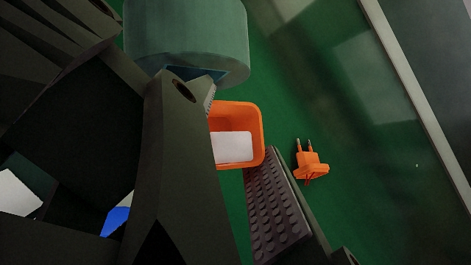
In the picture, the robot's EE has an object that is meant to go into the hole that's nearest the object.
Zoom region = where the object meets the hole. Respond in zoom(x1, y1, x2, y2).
zoom(80, 0, 300, 220)
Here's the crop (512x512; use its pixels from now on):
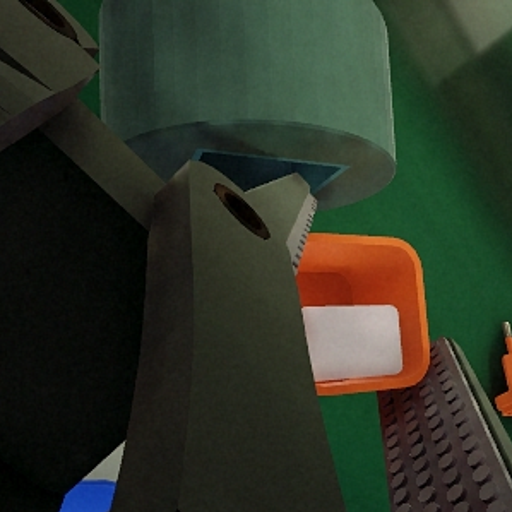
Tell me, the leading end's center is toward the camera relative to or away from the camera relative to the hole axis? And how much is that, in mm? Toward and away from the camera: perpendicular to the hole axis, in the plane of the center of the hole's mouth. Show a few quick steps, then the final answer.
Leading end at [322, 252], hole at [256, 181]
Gap along the axis ≈ 21.9 mm
Pushed straight in, it lands at [317, 162]
Its miss has a component of 18.3 px toward the camera
Scale that way ≈ 1.34 px/mm
Offset = 18.3 / 1.34 = 13.7 mm
=> toward, 13.7 mm
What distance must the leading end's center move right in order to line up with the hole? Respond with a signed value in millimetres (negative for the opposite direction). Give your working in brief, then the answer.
Leading end at [322, 252], hole at [256, 181]
Gap along the axis ≈ 21.9 mm
Pushed straight in, it lands at [317, 162]
Its miss has a component of 61.6 px right
Scale that way ≈ 4.02 px/mm
Offset = 61.6 / 4.02 = 15.3 mm
=> -15.3
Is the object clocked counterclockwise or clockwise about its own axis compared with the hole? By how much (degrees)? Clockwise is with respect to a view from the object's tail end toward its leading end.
clockwise, 3°
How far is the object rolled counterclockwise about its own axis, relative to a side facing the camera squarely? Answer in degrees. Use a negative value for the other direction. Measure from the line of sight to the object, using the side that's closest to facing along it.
-27
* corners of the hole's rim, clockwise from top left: [203, 151], [342, 167], [295, 203], [179, 194]
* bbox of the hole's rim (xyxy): [179, 151, 342, 203]
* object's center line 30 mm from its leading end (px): [332, 379]
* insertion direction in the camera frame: [-0.06, -0.99, 0.08]
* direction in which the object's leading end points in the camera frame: [-0.08, -0.99, 0.11]
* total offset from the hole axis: 20.5 mm
